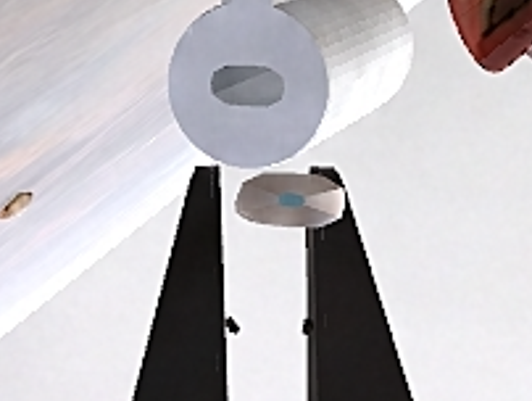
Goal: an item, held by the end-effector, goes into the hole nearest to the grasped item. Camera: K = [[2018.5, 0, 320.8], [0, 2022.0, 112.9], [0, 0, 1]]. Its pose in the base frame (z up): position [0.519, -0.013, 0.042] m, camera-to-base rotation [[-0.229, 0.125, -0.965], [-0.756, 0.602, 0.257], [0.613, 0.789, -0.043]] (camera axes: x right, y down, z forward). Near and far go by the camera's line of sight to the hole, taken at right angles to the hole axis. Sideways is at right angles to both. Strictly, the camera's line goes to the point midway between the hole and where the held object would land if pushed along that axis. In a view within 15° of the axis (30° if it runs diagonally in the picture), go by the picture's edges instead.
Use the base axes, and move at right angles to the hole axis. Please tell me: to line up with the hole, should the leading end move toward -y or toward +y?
+y

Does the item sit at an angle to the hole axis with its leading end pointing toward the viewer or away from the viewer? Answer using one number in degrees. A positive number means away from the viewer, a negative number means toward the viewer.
19

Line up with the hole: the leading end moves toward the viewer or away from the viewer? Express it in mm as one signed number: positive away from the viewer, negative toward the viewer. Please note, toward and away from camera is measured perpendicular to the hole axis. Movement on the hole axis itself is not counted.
4.5

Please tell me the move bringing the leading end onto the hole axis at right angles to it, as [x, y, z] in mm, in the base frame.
[0.0, 3.0, -8.6]

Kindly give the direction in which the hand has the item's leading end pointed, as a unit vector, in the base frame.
[-0.95, 0.32, -0.03]

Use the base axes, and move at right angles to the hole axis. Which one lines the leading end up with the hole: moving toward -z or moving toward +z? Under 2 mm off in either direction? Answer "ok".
-z

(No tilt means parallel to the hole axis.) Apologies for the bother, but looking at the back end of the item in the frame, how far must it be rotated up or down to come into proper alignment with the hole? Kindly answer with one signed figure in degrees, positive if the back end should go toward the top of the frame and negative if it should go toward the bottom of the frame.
-2°

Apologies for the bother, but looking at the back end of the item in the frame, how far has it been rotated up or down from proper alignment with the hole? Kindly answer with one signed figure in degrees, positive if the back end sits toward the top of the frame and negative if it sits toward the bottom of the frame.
+2°

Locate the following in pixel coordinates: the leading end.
x=271, y=205

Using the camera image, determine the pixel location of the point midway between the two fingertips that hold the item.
x=272, y=154

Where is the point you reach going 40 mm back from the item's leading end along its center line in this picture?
x=286, y=198

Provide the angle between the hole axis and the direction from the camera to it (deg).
17 deg

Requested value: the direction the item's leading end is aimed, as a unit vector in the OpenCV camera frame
[-0.04, 0.05, 1.00]

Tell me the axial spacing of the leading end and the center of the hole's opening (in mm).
22.7 mm

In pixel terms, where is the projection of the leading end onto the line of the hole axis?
x=152, y=126

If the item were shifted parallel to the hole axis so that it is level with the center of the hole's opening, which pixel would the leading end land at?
x=349, y=153

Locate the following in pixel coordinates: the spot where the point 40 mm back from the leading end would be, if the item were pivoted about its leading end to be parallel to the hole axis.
x=37, y=362
